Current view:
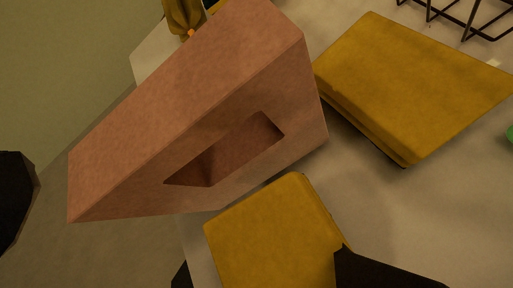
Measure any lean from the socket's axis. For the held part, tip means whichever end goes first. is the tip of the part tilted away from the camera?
no

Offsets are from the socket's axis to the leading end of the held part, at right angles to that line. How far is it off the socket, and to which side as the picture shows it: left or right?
5.3 mm to the right

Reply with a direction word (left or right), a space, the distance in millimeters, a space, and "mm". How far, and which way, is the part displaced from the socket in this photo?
right 5.3 mm

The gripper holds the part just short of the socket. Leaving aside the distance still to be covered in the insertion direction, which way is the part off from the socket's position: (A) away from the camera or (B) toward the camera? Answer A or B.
A

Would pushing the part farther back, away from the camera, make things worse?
Yes

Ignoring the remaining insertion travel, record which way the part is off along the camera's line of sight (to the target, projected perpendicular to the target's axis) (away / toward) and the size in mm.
Away, 23.2 mm
